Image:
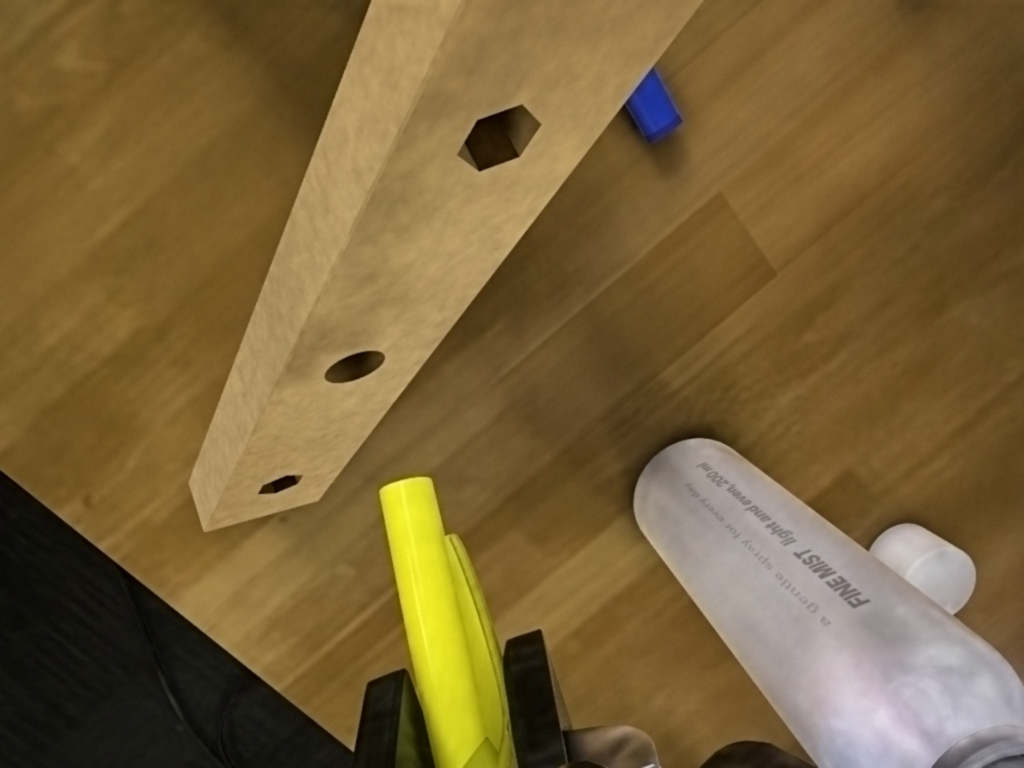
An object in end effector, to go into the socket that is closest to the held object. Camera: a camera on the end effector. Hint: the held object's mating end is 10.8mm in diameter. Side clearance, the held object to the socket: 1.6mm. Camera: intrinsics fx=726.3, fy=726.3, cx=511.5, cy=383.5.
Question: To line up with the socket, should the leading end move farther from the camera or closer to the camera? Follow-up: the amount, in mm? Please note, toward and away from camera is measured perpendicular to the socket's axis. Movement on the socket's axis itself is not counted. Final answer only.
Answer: Farther, 7.7 mm
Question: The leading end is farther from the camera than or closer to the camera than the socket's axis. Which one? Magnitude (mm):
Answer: Closer, 7.7 mm
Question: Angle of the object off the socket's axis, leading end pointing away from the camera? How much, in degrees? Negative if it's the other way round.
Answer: -1
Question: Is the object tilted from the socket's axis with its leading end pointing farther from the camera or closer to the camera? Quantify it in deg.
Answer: Closer, 1°
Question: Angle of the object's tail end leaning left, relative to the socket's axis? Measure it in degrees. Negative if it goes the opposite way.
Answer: 9
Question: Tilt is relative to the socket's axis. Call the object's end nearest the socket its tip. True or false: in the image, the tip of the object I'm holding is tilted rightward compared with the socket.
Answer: True
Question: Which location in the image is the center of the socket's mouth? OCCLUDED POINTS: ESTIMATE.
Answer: (355, 367)
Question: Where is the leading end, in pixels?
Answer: (405, 484)
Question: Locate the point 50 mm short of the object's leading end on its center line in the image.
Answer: (465, 751)
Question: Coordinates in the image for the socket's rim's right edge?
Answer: (384, 356)
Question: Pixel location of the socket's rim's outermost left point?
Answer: (324, 378)
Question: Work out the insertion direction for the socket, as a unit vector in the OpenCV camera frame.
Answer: [-0.41, -0.86, 0.29]
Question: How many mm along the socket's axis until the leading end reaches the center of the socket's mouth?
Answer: 31.0 mm
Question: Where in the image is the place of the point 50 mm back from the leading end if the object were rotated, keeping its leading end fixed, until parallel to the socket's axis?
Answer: (506, 735)
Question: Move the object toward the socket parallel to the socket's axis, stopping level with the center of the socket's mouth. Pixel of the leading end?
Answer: (352, 353)
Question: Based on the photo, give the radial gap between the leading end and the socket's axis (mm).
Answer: 7.7 mm
